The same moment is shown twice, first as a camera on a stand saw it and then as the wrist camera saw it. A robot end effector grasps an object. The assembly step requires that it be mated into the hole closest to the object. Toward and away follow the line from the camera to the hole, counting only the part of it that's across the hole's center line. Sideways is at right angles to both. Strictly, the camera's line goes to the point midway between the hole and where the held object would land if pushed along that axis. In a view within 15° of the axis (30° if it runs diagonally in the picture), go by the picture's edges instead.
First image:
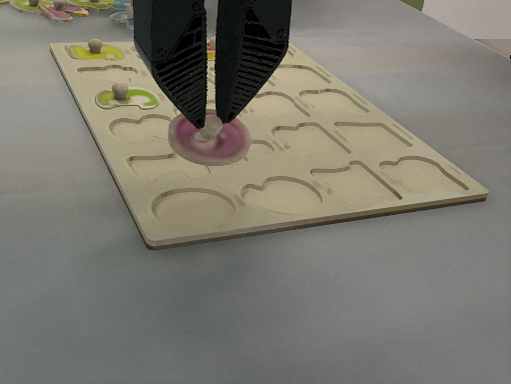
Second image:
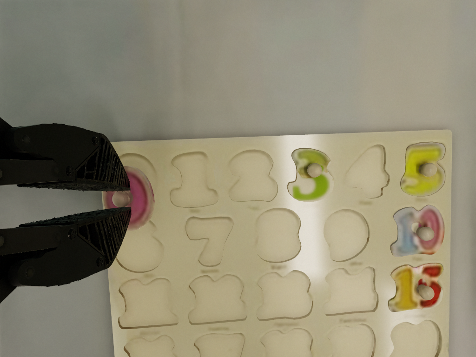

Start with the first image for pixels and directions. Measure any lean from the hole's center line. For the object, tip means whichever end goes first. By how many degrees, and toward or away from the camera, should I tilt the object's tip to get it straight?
17 degrees, toward the camera.
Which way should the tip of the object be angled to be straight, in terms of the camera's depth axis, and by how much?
Toward the camera, 17°
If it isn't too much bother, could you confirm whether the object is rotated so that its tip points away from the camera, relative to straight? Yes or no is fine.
Yes
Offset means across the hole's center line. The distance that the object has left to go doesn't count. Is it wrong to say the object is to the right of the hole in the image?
No
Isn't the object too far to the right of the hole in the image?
Yes
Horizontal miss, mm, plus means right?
5 mm
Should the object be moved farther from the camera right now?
No
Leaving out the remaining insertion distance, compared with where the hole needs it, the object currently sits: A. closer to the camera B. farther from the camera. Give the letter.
B
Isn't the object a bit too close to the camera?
No
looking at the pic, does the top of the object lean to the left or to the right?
right
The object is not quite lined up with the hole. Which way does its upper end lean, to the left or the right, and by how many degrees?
To the right, 8°
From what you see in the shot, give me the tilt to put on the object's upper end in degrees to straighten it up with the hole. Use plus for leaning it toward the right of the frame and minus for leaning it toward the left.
-8°
